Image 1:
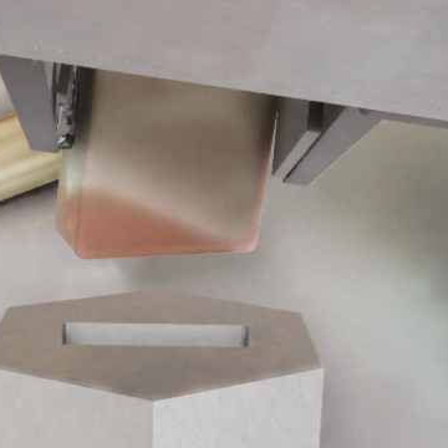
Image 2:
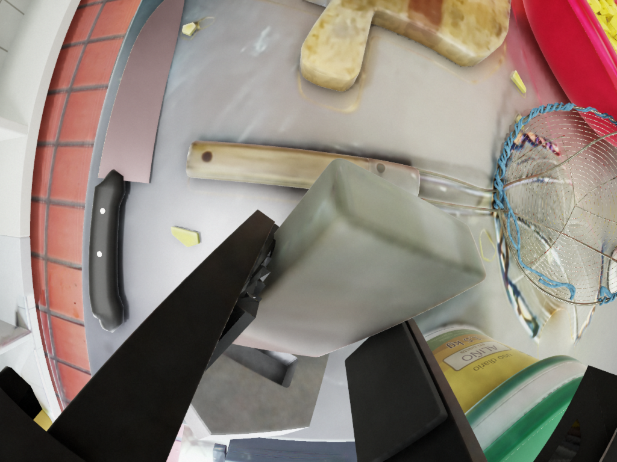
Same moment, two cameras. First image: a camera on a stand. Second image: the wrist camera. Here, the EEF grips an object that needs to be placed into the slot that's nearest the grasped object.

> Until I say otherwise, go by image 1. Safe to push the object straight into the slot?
Not yet. Tilt the object's rear end 5 degrees to the left and 9 degrees away from the viewer, pivoting on its leading end. Twist it 22 degrees clockwise, as seen from its rear end. Then slide it straight in.

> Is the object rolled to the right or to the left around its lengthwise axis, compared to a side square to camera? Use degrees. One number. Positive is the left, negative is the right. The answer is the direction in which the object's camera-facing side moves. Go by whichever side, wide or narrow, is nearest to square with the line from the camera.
-23

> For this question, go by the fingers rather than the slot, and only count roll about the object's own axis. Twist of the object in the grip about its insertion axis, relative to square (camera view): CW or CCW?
CCW

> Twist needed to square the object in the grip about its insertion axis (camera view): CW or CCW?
CW

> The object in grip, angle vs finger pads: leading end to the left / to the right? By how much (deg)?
0 degrees

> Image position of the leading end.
[156, 245]

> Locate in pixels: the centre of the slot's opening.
[156, 334]

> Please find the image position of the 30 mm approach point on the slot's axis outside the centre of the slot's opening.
[158, 218]

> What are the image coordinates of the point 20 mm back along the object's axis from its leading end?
[165, 168]

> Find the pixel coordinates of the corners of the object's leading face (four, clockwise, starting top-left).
[53, 234], [226, 229], [255, 255], [75, 262]

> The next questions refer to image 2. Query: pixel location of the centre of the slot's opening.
[251, 350]

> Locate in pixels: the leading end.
[268, 330]

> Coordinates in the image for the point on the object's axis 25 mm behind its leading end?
[296, 312]

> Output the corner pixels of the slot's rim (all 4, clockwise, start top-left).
[216, 311], [299, 358], [288, 389], [198, 339]

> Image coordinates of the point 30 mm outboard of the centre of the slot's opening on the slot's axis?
[275, 323]

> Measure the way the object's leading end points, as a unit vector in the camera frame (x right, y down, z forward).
[-0.51, 0.53, 0.68]

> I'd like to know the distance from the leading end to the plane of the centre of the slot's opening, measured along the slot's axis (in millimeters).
23

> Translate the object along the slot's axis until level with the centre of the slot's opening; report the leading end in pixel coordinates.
[249, 350]

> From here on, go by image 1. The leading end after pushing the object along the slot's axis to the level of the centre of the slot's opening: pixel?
[154, 334]

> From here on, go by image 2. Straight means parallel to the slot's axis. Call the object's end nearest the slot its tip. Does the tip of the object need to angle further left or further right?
Further right

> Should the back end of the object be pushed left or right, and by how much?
Left, 2°
